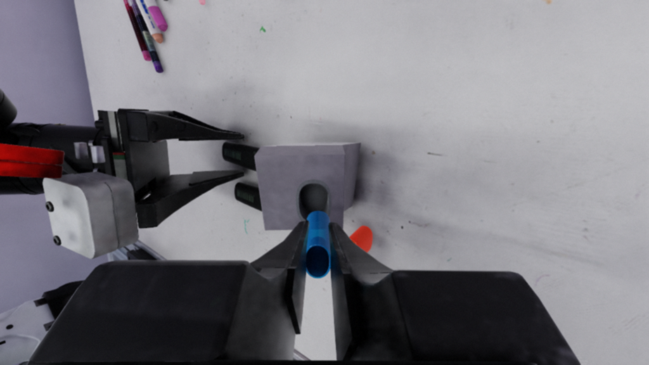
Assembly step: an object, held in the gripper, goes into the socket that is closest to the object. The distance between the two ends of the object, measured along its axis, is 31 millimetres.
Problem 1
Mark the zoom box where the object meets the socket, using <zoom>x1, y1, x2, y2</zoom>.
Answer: <zoom>270, 170, 380, 280</zoom>
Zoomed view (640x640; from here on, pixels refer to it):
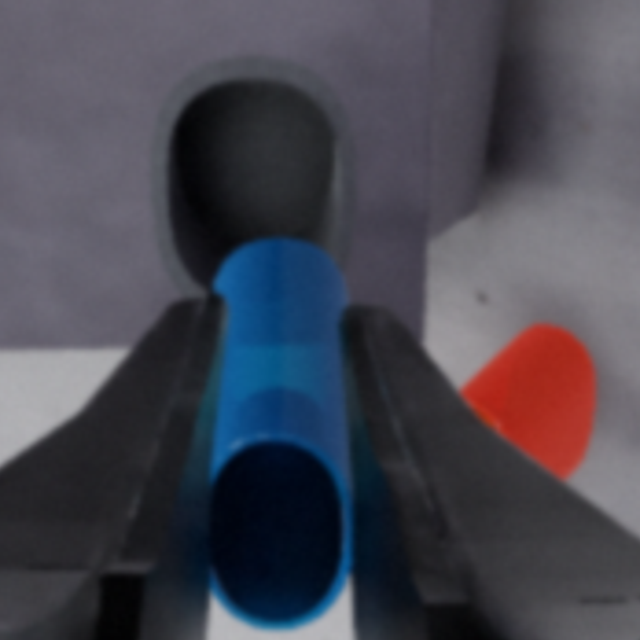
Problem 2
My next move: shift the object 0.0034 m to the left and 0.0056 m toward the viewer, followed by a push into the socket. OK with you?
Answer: Not yet. Tilt the object's rear end 2° toward the viewer, pivoting on its leading end. Then make that move, and guide it straight in.
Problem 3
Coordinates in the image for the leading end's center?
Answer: (280, 334)
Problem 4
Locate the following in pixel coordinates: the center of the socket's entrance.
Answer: (254, 195)
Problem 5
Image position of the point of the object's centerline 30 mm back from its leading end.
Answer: (275, 531)
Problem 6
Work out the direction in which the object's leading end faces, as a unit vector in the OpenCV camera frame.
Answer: [-0.01, -0.47, 0.88]
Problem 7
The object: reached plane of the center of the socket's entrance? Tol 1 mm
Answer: No
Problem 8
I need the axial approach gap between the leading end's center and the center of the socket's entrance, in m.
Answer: 0.0218 m
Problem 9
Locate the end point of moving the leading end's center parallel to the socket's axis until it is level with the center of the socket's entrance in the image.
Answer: (280, 232)
